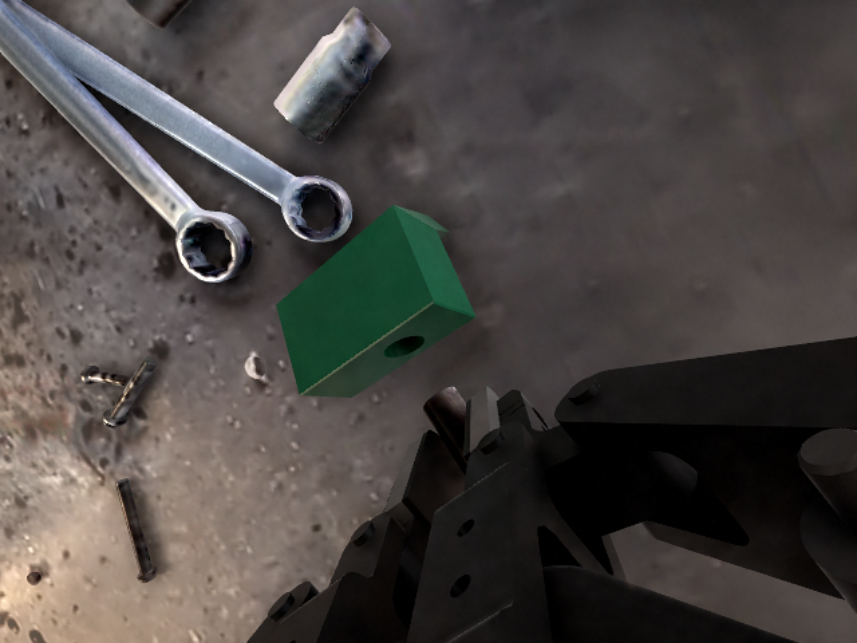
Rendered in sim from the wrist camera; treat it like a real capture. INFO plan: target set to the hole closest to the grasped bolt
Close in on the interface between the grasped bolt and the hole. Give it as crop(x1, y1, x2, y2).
crop(300, 310, 510, 520)
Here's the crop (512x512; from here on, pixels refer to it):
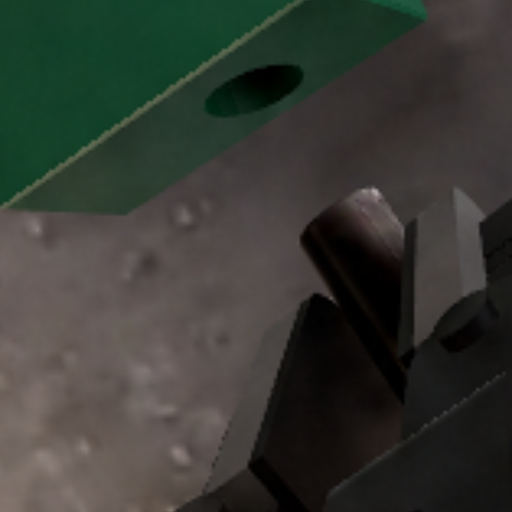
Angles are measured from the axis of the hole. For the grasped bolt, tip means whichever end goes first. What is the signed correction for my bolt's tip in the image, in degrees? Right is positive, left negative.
12°
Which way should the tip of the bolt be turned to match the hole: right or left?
Right
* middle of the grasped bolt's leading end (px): (337, 217)
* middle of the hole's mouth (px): (254, 91)
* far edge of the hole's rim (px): (261, 109)
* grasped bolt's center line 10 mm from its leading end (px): (386, 289)
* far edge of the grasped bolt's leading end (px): (342, 230)
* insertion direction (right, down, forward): [-0.35, -0.84, 0.41]
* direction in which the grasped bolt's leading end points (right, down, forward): [-0.53, -0.73, 0.43]
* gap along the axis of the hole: 18.2 mm
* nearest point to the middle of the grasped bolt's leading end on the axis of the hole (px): (305, 229)
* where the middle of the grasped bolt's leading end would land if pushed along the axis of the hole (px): (284, 80)
